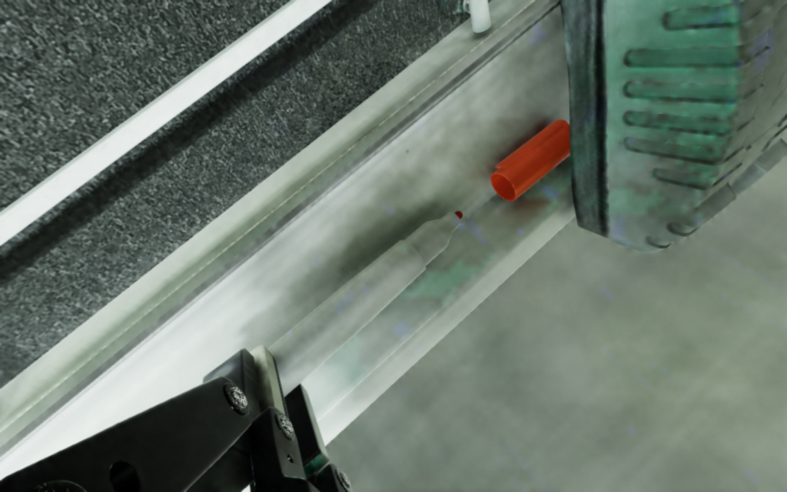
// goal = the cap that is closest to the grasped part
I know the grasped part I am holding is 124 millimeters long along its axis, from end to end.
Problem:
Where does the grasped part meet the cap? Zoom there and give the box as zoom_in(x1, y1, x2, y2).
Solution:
zoom_in(410, 120, 540, 250)
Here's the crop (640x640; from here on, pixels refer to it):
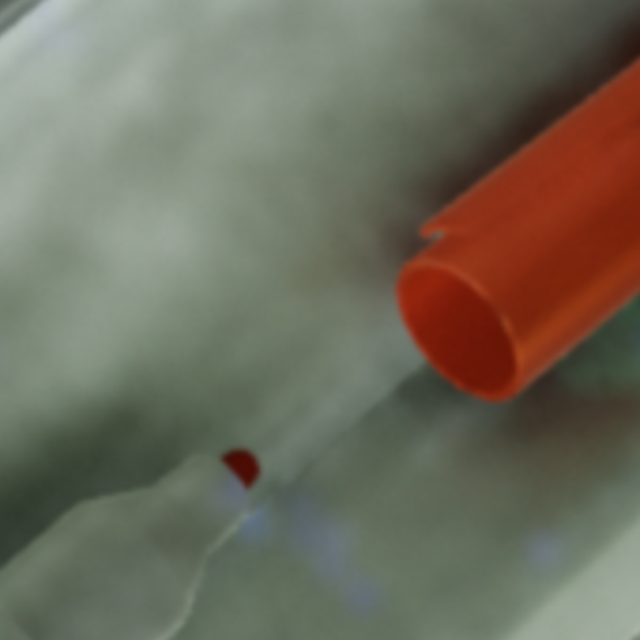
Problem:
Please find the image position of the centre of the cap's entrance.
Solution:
(458, 330)
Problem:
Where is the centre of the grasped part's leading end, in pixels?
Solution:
(251, 458)
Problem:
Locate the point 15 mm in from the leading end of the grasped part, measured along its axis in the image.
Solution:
(136, 558)
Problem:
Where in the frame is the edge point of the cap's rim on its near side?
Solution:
(491, 305)
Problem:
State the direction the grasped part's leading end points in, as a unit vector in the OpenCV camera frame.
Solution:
[0.73, -0.61, 0.31]
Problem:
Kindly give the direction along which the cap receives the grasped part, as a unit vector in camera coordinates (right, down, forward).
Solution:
[0.78, -0.59, 0.21]
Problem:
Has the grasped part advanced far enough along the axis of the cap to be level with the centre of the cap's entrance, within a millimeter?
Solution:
No
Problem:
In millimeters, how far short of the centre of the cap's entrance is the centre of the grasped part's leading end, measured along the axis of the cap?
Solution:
25 mm
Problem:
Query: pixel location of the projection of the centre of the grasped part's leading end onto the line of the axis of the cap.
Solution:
(261, 485)
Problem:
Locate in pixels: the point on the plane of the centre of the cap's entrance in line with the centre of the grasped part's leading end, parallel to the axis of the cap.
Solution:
(450, 302)
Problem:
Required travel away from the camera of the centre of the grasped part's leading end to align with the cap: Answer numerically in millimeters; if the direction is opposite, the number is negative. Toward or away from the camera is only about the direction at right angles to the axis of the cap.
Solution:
2
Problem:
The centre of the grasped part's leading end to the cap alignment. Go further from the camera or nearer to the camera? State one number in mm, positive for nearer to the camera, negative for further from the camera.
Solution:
-2
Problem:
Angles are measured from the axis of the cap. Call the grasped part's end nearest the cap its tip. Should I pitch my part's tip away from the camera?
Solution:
No.
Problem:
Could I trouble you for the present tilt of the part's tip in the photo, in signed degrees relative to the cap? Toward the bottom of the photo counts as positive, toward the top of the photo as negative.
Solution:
-3°
